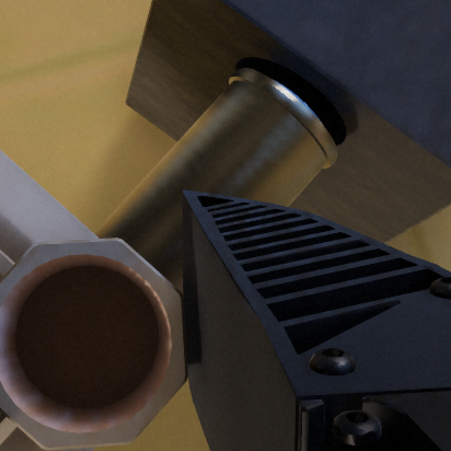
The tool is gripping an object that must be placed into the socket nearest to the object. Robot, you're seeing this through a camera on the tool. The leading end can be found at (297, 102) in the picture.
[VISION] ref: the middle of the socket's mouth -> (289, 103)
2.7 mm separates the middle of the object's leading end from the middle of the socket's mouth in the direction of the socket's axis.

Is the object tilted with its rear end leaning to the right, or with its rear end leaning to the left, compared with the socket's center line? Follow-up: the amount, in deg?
6 deg left
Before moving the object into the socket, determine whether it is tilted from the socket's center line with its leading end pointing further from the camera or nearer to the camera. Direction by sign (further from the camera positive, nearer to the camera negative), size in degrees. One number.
-8
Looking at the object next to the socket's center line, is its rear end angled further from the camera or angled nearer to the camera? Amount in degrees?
8 deg further
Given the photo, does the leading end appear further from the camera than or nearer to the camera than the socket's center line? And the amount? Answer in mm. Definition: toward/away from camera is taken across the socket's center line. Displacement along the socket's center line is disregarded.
8.4 mm nearer
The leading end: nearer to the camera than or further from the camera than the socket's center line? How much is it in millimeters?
8.4 mm nearer
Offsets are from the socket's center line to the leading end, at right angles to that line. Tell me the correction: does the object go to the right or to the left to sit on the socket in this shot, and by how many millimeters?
To the left, 1.1 millimeters
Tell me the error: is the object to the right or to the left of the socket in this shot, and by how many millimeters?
To the right, 1.1 millimeters
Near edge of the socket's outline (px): (306, 80)
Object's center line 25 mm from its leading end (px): (200, 210)
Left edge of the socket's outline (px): (235, 64)
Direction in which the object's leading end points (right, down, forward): [0.66, -0.74, 0.12]
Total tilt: 10 deg
